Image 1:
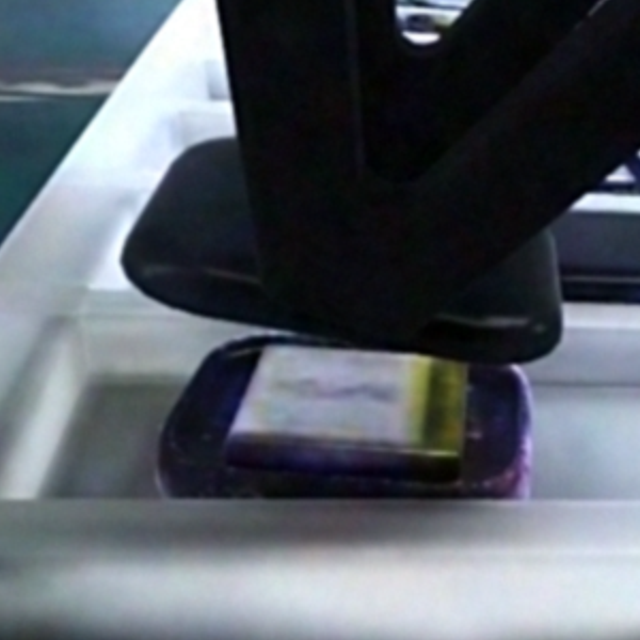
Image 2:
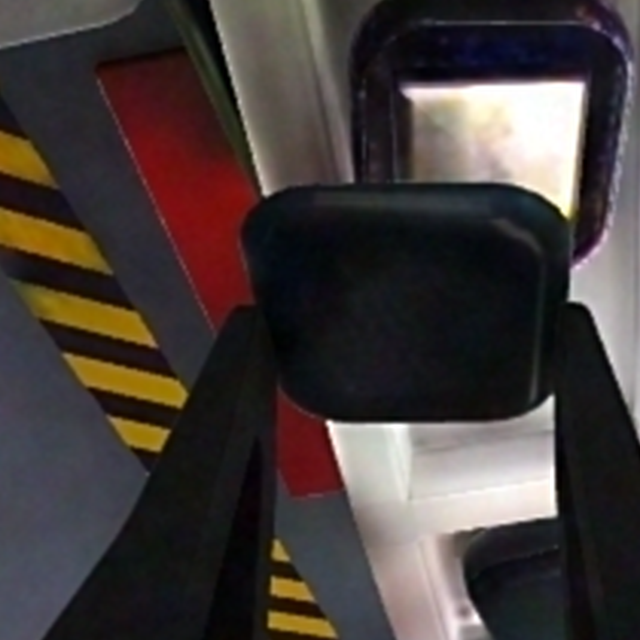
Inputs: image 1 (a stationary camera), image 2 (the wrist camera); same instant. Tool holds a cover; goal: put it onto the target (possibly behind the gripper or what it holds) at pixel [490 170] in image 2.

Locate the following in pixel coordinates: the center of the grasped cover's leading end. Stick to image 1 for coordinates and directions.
(359, 249)
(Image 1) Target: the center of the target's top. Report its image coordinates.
(356, 392)
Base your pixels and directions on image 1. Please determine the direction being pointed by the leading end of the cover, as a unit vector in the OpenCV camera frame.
[-0.25, 0.83, 0.50]
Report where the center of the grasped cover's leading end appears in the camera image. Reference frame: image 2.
(412, 311)
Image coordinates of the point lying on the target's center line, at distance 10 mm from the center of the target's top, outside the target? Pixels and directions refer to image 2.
(500, 215)
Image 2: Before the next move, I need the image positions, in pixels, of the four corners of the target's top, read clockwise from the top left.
(391, 86), (593, 75), (576, 243), (399, 255)
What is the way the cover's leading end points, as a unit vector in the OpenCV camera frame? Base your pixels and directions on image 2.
[0.00, -0.81, 0.59]
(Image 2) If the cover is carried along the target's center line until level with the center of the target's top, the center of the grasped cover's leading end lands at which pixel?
(398, 182)
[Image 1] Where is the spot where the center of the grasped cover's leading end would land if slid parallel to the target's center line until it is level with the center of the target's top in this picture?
(353, 445)
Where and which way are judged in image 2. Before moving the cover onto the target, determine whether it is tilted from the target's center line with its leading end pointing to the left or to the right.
right
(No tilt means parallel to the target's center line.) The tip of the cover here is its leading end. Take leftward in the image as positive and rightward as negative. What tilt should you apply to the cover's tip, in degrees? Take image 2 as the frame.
7°
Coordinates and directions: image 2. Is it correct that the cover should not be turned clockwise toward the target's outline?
No
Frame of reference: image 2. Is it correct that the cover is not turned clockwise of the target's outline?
Yes
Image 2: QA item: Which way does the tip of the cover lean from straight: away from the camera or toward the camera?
The tip leans 7° toward the camera.
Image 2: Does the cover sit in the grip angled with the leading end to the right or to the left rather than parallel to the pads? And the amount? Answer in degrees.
0°
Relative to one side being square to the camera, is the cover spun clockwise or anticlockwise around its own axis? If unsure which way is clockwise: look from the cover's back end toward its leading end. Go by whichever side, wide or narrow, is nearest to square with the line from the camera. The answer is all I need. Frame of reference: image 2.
anticlockwise
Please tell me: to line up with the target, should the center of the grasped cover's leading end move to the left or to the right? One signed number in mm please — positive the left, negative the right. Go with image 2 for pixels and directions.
-13
